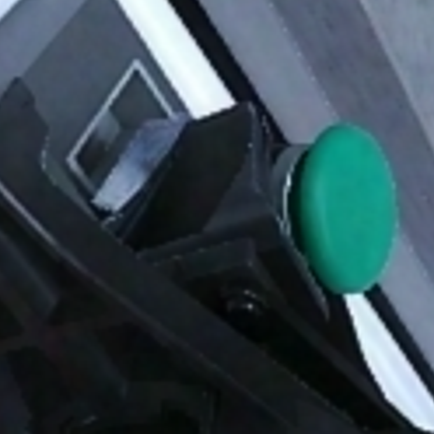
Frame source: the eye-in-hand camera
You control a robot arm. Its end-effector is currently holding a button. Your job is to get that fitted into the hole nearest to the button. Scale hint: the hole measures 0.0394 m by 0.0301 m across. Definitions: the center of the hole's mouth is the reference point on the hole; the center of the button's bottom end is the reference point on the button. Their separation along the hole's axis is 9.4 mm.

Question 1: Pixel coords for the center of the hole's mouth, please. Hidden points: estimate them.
(130, 142)
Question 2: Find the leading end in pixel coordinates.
(145, 189)
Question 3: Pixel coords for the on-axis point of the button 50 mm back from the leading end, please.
(276, 199)
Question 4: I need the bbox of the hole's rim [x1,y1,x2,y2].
[72, 66, 177, 223]
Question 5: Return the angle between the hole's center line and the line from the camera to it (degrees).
47°
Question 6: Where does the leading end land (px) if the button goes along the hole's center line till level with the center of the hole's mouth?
(123, 187)
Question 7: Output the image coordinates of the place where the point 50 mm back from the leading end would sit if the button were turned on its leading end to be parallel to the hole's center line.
(287, 201)
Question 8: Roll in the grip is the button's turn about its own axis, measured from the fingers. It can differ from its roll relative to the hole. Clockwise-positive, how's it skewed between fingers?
-6°
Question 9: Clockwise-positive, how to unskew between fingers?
+6°
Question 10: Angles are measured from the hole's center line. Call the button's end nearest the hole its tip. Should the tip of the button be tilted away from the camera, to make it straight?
No
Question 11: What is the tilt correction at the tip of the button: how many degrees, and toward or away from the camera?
6° toward the camera
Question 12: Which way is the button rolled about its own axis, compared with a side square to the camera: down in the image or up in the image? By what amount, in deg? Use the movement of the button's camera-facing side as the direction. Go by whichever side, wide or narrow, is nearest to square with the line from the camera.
Up, 35°
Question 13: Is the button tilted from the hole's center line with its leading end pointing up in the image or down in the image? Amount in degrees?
0°
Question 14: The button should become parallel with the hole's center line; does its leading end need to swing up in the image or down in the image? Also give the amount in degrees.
0°
